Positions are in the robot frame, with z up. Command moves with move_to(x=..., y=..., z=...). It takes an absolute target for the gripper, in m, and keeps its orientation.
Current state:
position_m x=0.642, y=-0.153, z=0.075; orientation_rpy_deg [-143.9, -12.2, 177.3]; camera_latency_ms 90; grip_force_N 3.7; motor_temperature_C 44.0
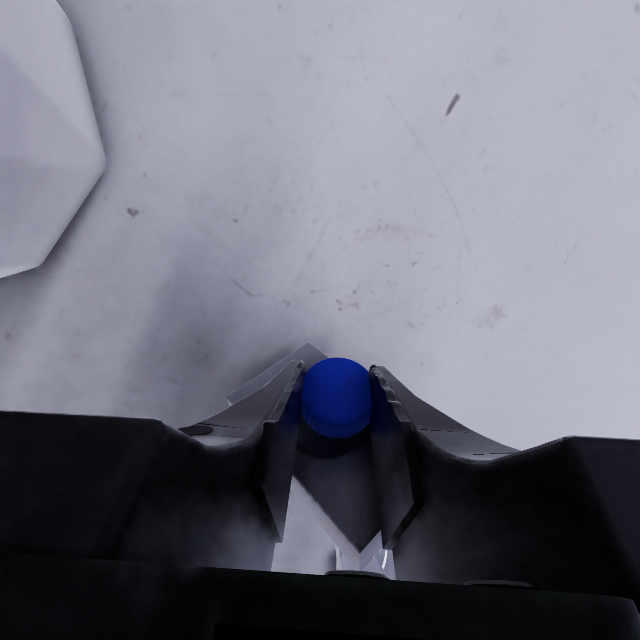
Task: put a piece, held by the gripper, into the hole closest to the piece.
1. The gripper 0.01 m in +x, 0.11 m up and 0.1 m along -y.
move_to(x=0.652, y=-0.253, z=0.185)
